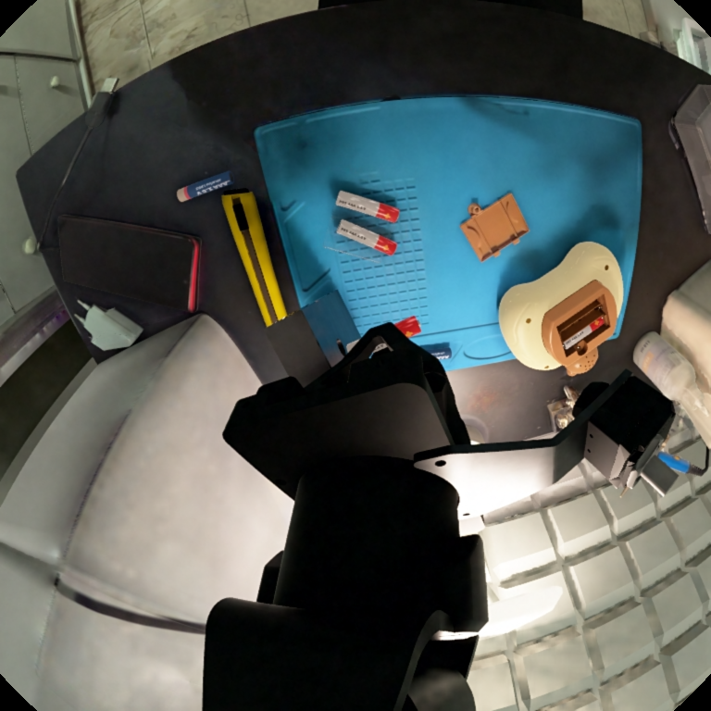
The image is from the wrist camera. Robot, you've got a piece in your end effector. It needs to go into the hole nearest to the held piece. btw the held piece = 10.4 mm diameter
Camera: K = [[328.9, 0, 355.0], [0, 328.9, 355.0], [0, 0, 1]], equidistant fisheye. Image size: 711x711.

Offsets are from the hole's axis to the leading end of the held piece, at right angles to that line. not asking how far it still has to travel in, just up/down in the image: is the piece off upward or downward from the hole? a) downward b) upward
a
